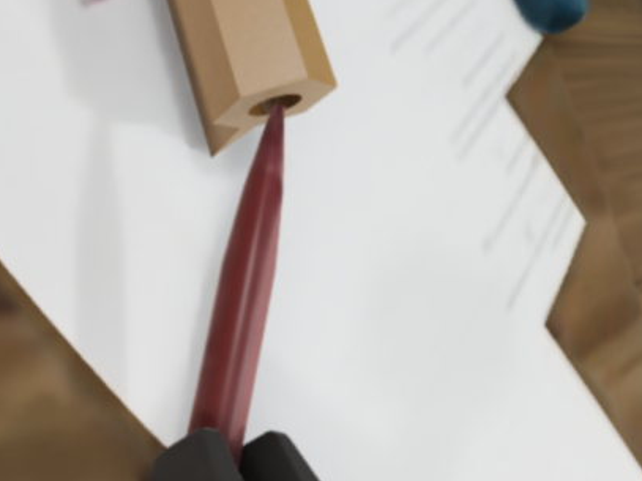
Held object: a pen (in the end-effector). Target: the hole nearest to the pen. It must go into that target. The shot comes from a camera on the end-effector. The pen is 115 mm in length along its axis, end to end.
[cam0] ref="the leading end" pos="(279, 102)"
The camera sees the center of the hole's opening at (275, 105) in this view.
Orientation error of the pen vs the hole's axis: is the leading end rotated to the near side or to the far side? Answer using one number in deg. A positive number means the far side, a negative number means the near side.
+6
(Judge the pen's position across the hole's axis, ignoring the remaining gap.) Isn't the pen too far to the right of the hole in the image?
Yes
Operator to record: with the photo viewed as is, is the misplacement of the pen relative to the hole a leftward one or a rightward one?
Rightward
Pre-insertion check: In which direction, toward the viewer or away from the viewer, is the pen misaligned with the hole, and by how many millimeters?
Toward the viewer, 6.0 mm
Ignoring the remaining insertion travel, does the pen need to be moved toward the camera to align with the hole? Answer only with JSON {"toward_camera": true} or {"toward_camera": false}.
{"toward_camera": false}
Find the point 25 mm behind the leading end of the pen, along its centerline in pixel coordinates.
(253, 239)
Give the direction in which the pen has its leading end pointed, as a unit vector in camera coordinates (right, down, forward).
[0.19, -0.94, 0.27]
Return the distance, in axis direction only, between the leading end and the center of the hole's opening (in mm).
1.6 mm
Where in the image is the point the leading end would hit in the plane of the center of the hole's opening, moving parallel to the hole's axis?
(277, 94)
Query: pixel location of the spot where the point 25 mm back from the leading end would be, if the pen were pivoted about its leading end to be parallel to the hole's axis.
(321, 237)
